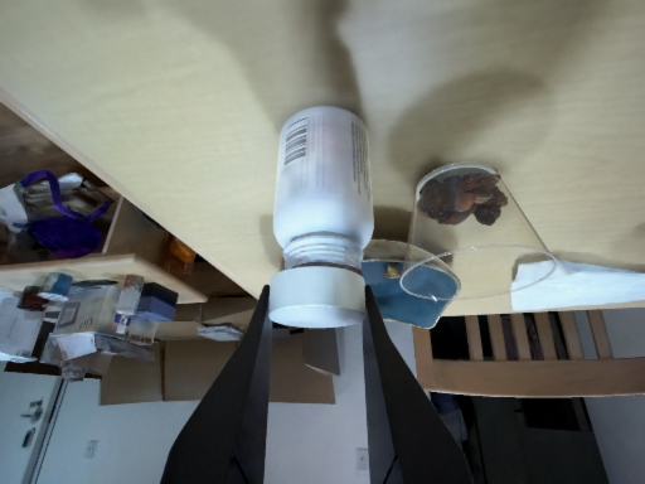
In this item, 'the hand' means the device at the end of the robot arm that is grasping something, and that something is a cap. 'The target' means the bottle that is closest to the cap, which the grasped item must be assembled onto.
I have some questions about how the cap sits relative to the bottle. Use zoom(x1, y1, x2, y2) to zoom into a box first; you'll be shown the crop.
zoom(220, 210, 390, 380)
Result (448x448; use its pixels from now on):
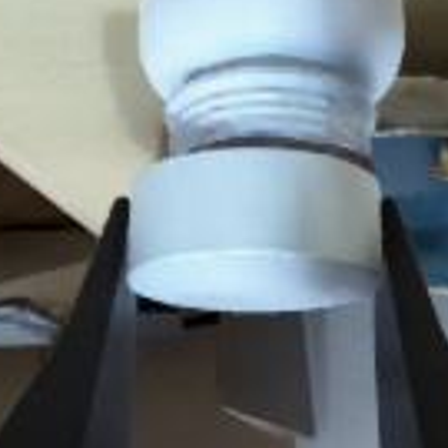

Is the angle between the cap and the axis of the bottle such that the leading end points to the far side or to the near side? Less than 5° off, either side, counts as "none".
none

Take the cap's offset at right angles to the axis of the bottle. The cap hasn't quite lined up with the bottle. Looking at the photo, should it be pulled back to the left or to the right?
It should be pulled back to the right.

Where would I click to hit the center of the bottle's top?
[271, 180]

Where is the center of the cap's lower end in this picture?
[255, 191]

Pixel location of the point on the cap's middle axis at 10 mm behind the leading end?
[254, 246]

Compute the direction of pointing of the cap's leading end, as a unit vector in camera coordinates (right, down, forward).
[0.00, -0.91, 0.42]

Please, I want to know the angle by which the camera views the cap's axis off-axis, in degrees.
71.6°

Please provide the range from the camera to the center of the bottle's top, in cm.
16.4 cm

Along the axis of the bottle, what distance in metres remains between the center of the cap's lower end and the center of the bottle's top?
0.0014 m

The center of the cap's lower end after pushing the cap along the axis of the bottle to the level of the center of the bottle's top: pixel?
[255, 184]
